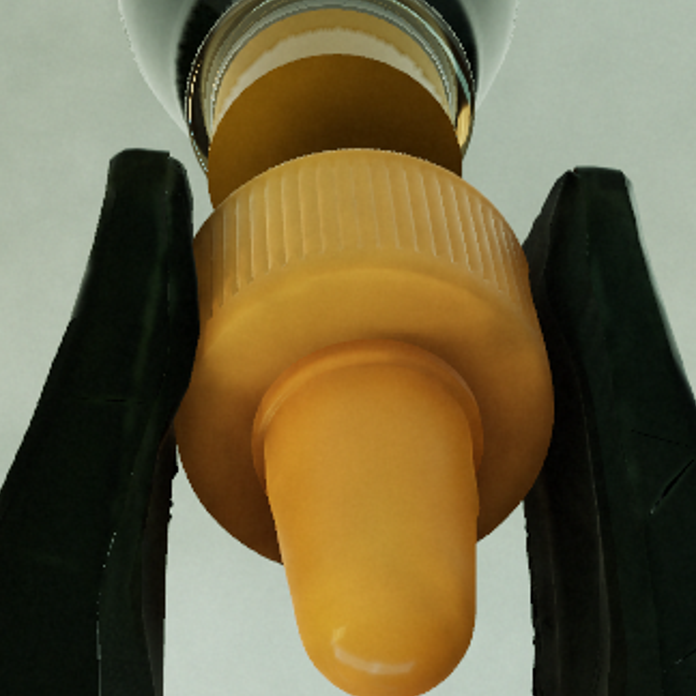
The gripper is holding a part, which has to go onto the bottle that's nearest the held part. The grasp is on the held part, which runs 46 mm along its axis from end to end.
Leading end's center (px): (353, 310)
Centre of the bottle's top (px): (334, 175)
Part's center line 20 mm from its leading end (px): (368, 437)
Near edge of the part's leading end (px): (339, 146)
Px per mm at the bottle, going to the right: 10.1
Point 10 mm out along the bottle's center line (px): (337, 217)

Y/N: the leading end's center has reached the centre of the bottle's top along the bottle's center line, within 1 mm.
No
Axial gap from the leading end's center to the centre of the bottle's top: 21 mm
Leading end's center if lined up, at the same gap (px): (342, 270)
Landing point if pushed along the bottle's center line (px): (344, 212)

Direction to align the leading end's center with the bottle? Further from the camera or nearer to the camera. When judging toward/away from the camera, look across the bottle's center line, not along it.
Nearer

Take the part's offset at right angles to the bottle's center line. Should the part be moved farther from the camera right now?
No

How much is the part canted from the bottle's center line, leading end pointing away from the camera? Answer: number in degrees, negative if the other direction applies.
-2

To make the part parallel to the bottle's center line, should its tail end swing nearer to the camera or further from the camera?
Nearer
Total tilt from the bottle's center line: 2°
